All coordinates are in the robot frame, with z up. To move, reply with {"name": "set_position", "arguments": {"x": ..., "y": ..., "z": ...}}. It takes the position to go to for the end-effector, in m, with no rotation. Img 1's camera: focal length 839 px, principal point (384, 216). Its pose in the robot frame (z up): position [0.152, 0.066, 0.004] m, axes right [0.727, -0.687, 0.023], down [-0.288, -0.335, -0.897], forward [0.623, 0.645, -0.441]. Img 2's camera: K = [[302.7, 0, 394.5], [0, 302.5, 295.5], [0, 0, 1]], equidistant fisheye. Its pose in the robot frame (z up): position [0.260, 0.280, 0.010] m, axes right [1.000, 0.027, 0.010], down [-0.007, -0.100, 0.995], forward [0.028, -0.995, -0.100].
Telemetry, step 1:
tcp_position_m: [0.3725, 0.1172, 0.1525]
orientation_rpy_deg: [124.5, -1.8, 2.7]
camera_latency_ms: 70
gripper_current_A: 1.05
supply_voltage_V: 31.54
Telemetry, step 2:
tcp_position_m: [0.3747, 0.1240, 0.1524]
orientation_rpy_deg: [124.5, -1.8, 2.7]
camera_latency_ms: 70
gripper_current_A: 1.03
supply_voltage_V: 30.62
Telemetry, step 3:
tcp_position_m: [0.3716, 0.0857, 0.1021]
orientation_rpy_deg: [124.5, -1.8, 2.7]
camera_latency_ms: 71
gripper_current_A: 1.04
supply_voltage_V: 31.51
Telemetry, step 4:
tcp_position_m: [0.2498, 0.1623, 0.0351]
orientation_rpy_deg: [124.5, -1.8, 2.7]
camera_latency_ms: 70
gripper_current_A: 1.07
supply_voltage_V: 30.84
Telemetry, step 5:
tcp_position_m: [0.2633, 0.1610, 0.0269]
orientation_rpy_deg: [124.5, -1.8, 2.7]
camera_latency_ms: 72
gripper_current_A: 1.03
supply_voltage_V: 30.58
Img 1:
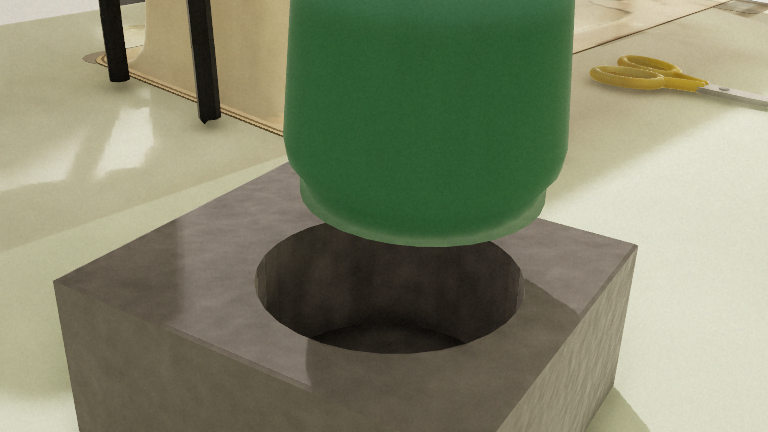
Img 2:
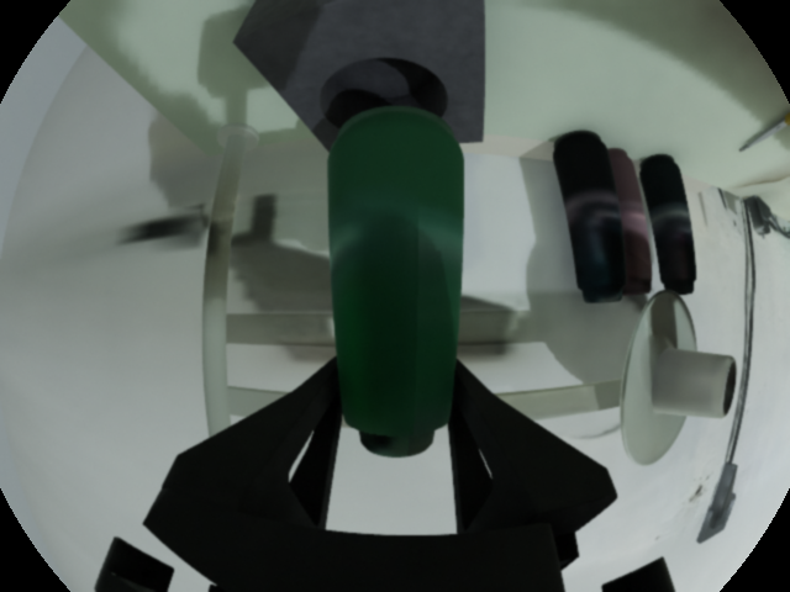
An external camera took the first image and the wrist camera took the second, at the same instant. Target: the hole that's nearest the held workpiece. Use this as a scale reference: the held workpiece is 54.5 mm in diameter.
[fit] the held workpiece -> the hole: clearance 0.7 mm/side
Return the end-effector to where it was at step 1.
{"name": "set_position", "arguments": {"x": 0.3725, "y": 0.1172, "z": 0.1525}}

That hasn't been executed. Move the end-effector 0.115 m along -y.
{"name": "set_position", "arguments": {"x": 0.2633, "y": 0.0460, "z": 0.0269}}
